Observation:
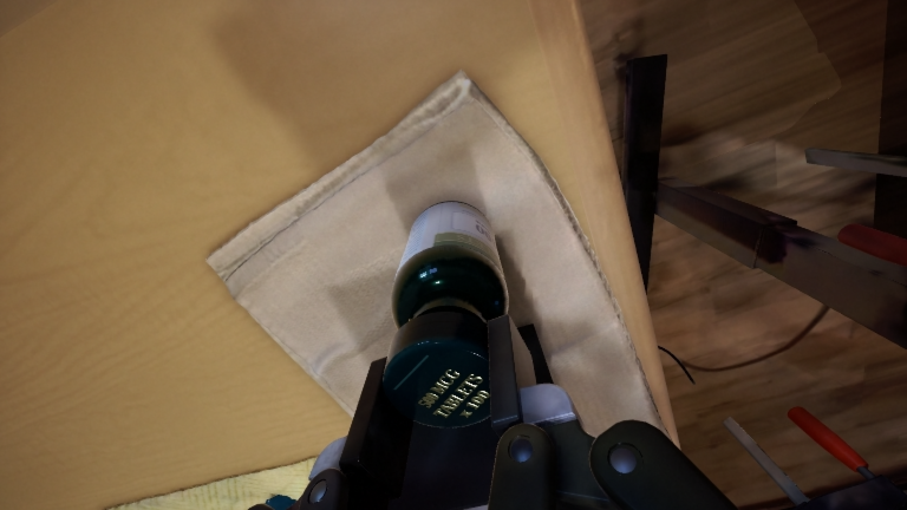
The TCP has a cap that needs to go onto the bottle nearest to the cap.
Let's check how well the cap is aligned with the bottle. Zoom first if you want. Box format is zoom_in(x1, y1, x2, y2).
zoom_in(380, 250, 580, 450)
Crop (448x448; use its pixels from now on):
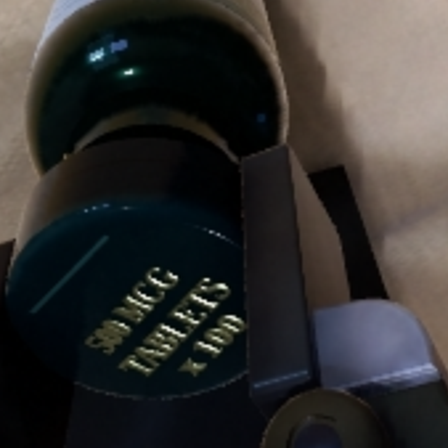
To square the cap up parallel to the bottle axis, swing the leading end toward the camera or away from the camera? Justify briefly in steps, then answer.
If it were straight, the cap would be seen about 40° from end-on
It's seen about 46° from end-on
Its back end leans 46 - 40 = 6° away from the camera, so its leading end points toward the camera
Answer: Away
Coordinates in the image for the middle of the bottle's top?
[151, 206]
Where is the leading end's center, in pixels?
[150, 238]
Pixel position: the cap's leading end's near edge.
[154, 135]
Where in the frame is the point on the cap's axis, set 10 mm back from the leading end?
[147, 290]
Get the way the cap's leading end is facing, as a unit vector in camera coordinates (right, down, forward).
[0.02, -0.49, 0.87]
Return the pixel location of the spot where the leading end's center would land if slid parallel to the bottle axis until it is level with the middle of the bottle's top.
[151, 215]
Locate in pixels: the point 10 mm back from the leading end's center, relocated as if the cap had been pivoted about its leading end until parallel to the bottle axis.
[148, 285]
